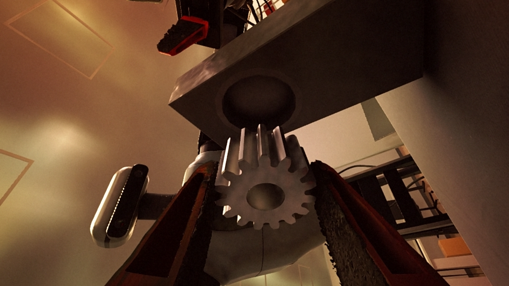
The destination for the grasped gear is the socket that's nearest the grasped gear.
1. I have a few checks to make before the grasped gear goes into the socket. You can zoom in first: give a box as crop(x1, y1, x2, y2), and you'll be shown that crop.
crop(100, 30, 350, 280)
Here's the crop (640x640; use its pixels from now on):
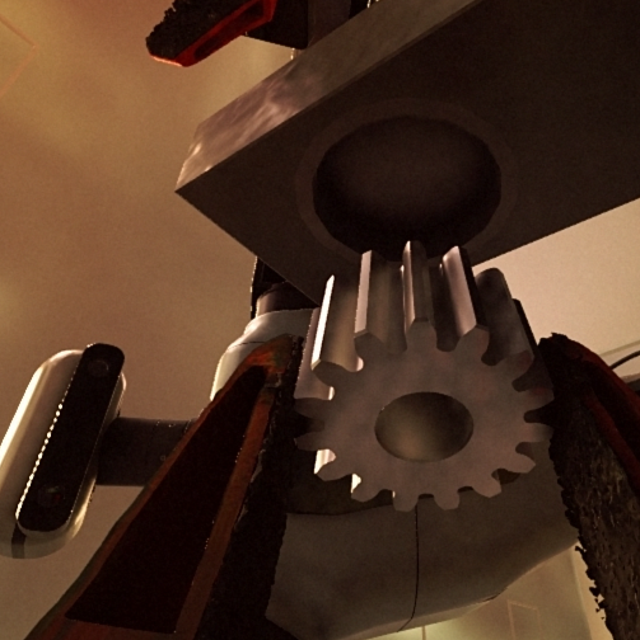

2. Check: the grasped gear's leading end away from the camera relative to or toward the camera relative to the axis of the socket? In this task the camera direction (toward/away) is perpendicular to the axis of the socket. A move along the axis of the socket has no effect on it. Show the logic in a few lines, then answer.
Leading end at (417,334), socket at (407,198)
Gap along the axis ≈ 40.1 mm
Pushed straight in, it lands at (408,200)
Its miss has a component of 2.2 px away from the camera
Scale that way ≈ 3.07 px/mm
Offset = 2.2 / 3.07 = 0.7 mm
Answer: Away

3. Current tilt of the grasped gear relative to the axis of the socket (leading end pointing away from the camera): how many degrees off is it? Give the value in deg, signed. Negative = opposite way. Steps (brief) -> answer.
If it were straight, the grasped gear would be seen about 56° from end-on
It's seen about 36° from end-on
Its back end leans 56 - 36 = 20° toward the camera, so its leading end points away from the camera
Answer: 20

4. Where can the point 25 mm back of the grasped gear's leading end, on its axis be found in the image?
(424,427)

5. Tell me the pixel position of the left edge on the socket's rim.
(312,205)

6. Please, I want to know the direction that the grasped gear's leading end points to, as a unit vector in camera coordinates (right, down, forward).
[-0.01, -0.52, 0.86]

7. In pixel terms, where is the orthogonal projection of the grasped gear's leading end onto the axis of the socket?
(415,332)

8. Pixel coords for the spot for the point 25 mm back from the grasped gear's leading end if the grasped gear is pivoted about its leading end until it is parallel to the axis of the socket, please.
(425,456)
